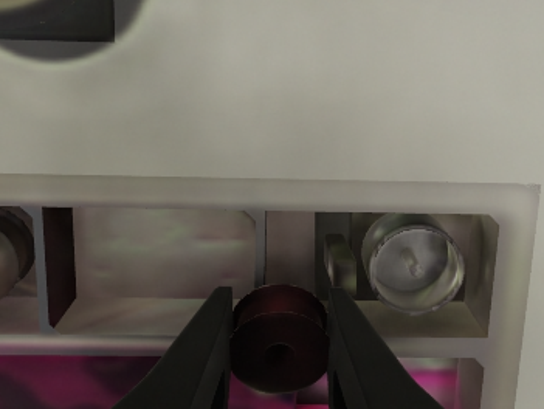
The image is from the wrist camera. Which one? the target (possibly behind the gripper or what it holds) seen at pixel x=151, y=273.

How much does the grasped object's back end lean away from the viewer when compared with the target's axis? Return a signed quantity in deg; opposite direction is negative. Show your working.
If it were straight, the grasped object would be seen about 33° from end-on
It's seen about 44° from end-on
Its back end leans 44 - 33 = 11° away from the viewer, so its leading end points toward the viewer
=> 11

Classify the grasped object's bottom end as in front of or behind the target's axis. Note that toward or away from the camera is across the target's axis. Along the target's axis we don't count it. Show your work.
Leading end at x=279, y=323, target at x=151, y=273
Gap along the axis ≈ 3.6 mm
Pushed straight in, it lands at x=279, y=313
Its miss has a component of 13.3 px away from the viewer
Scale that way ≈ 4.29 px/mm
Offset = 13.3 / 4.29 = 3.1 mm
=> Behind

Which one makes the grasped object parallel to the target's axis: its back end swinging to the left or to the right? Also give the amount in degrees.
3° left
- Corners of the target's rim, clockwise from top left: x=41, y=206, x=256, y=210, x=254, y=336, x=49, y=334
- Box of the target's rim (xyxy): [41, 206, 256, 336]
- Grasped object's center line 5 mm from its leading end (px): x=279, y=341
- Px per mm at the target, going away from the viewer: 4.4
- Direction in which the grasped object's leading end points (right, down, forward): [-0.03, -0.37, 0.93]
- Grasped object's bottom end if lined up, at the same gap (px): x=146, y=281
